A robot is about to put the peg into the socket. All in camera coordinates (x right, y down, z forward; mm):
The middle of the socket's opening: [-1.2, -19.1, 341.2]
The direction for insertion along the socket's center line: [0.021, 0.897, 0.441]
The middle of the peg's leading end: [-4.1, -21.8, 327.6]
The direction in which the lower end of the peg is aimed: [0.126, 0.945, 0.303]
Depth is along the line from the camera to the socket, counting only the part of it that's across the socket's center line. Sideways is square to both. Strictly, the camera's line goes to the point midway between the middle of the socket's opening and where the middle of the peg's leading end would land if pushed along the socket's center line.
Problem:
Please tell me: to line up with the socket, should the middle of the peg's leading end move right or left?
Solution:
Right
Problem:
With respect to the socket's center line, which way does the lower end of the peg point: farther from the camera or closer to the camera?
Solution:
Closer
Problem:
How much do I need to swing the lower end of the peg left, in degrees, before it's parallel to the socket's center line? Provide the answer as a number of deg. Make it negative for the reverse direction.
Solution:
+6
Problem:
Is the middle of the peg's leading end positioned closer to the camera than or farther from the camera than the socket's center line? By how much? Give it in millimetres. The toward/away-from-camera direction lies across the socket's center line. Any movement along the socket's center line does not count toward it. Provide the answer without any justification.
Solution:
Closer, 11.0 mm
